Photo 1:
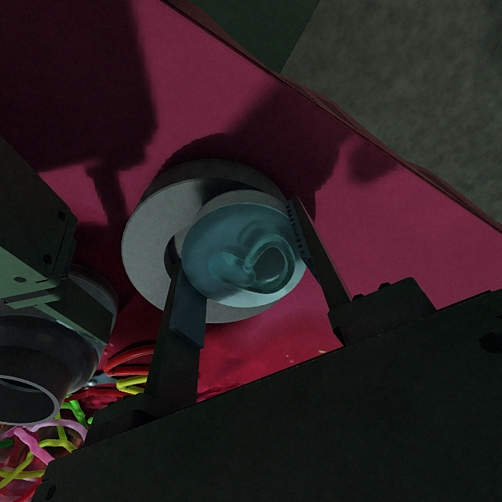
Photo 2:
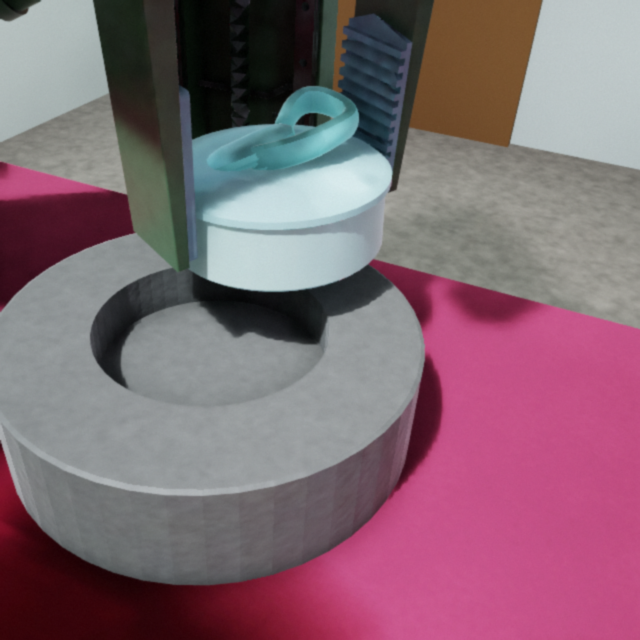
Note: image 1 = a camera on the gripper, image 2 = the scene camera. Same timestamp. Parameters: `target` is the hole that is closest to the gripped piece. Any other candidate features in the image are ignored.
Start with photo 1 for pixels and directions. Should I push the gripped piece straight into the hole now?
Not yet. Swing the gripped piece's back end 2.6° right, pivoting on its leading end. Move the gripped piece 19 mm left and 27 mm away from the camera. Then push it straight in.
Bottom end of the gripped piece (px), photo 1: [244, 239]
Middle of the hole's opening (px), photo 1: [214, 263]
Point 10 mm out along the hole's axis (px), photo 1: [213, 272]
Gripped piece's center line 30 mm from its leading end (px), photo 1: [244, 270]
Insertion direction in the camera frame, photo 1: [-0.06, -0.57, 0.82]
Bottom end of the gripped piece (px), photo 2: [277, 236]
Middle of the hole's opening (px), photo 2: [212, 324]
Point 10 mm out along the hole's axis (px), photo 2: [211, 295]
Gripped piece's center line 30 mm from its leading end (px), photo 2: [274, 141]
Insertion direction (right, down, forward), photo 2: [-0.06, 0.80, 0.59]
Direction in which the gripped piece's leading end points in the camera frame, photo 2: [-0.01, 0.82, 0.58]
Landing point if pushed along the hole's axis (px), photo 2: [276, 272]
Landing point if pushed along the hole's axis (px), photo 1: [243, 228]
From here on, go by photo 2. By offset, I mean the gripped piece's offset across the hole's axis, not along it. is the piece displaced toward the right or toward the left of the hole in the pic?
toward the right
